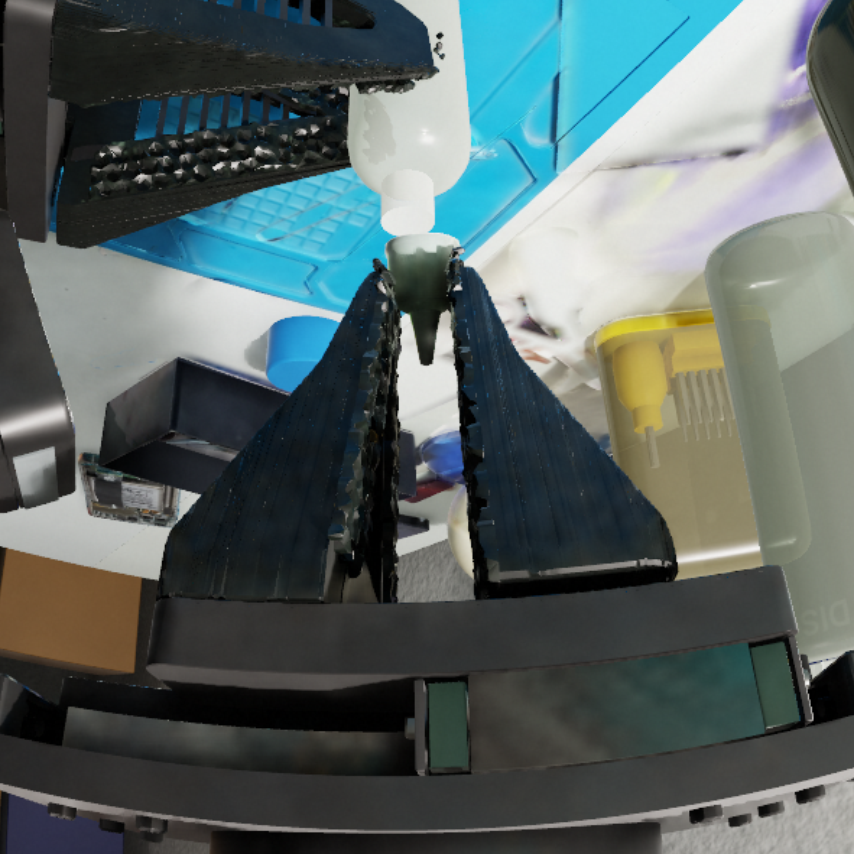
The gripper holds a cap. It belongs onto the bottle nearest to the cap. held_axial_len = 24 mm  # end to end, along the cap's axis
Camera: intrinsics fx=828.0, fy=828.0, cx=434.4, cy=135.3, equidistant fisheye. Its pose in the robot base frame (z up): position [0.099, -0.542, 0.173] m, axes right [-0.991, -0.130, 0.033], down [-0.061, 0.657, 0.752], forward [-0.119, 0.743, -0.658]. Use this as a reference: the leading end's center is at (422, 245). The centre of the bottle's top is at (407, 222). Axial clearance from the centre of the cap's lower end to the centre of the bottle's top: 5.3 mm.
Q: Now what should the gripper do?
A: Tilt the cap's back end 14 degrees towards the camera, pivoting on its leading end. Shift the cap 3 mm left and 1 mm towards the camera. Then push it straight on.

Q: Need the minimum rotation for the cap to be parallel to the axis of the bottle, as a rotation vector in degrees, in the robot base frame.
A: [14, 2, 0]

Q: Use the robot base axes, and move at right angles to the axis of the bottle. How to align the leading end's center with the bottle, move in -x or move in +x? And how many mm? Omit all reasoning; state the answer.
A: +x, 3 mm

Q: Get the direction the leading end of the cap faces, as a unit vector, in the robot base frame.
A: [0.04, -0.24, -0.97]

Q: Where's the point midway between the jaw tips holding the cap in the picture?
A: (423, 284)

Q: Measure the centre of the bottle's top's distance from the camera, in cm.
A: 16.6 cm

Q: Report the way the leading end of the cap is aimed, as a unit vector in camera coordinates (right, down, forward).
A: [-0.04, -0.89, 0.45]

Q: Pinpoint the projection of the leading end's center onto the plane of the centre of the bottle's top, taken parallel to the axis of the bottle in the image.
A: (421, 223)

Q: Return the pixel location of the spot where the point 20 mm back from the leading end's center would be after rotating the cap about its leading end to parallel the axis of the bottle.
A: (425, 335)

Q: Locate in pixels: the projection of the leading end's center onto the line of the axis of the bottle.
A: (408, 244)
